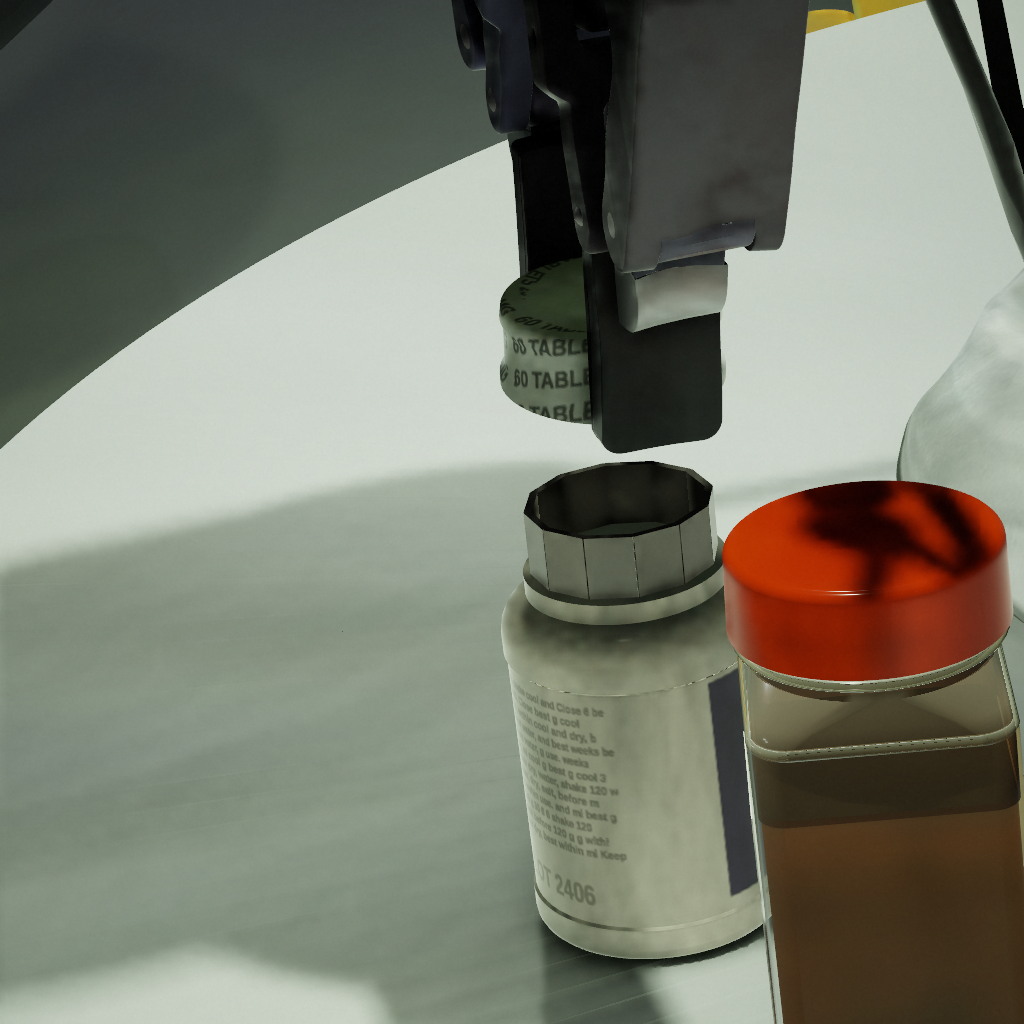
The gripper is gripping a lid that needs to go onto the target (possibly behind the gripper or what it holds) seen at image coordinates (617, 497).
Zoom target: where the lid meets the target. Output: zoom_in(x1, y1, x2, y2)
zoom_in(410, 280, 790, 660)
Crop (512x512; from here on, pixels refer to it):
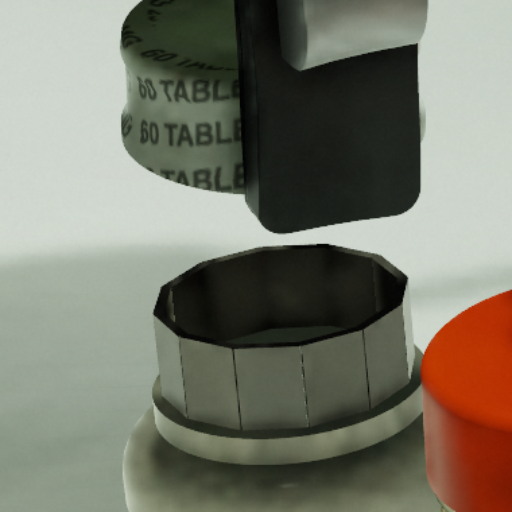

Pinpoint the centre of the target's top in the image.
[280, 293]

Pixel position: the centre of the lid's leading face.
[273, 128]

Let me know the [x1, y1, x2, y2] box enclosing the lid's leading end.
[121, 65, 425, 195]

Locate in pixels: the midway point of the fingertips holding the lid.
[280, 148]

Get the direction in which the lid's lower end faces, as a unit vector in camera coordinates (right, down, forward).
[0.04, 0.89, 0.46]

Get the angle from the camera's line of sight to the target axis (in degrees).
66

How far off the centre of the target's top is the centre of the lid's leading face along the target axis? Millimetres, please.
22 mm

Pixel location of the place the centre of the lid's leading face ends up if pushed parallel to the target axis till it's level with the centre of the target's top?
[291, 286]

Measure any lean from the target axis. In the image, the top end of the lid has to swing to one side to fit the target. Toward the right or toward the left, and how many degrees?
Toward the left, 4°

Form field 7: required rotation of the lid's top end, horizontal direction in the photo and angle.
Left, 4°

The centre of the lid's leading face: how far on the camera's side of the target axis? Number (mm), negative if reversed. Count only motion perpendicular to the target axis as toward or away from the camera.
-2

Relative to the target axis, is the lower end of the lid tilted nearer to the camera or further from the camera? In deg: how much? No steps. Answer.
3° further

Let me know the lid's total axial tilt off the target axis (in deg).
6
